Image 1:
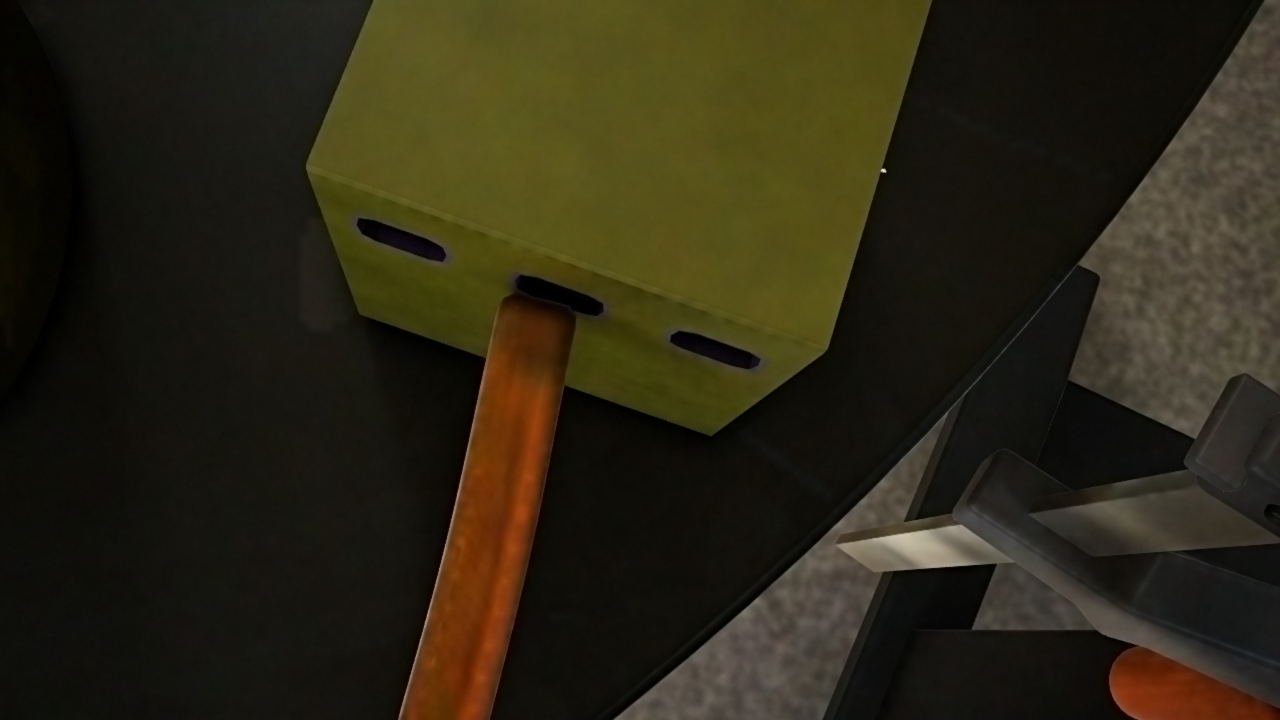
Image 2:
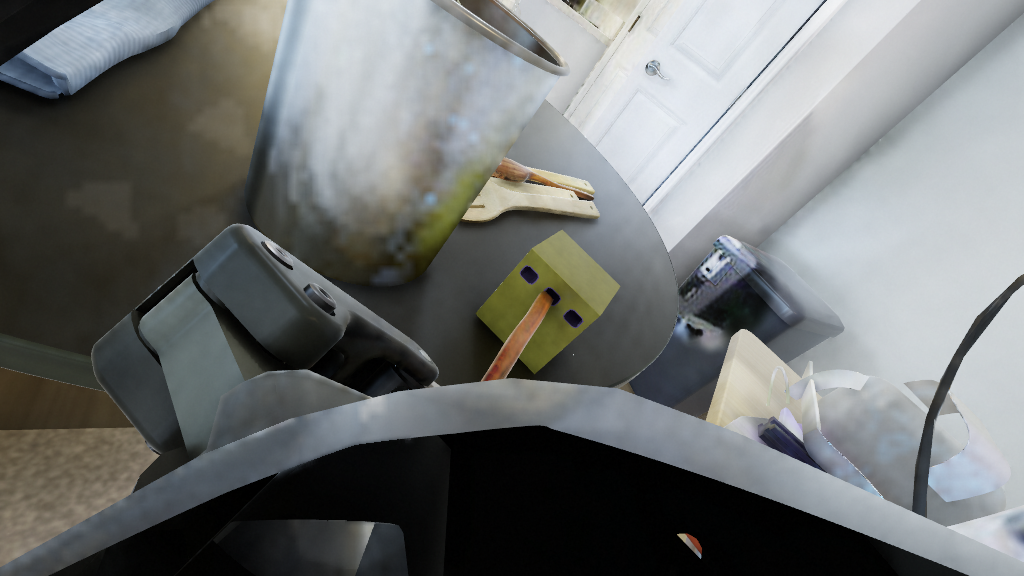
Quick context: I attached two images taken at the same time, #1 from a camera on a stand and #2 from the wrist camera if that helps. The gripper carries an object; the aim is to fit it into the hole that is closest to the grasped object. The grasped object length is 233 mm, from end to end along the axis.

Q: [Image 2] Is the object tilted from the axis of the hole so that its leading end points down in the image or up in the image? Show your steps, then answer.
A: Leading end at (545, 297)
50 mm back along its center line: (522, 333)
If it were straight, that would be at (512, 328)
The difference has a component of 3.0 px down in the image
At about 1.69 px/mm, that's 3.0 / 1.69 = 1.8 mm
Its back end leans asin(1.8 / 50) = 2° that way, so its leading end points up in the image
Final answer: Up
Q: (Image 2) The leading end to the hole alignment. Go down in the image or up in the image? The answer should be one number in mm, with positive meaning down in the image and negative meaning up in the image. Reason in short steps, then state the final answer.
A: Leading end at (545, 297), hole at (551, 296)
Gap along the axis ≈ 0.9 mm
Pushed straight in, it lands at (546, 296)
Its miss has a component of 1.0 px down in the image
Scale that way ≈ 1.47 px/mm
Offset = 1.0 / 1.47 = 0.7 mm
Final answer: -0.7
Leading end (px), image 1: (539, 302)
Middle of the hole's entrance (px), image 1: (559, 295)
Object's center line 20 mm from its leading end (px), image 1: (502, 464)
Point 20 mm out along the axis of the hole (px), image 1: (502, 455)
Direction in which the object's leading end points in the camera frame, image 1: [0.19, -0.95, 0.26]
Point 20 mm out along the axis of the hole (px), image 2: (539, 307)
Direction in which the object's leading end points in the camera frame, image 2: [0.32, -0.36, 0.88]
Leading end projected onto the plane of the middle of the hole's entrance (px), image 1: (542, 295)
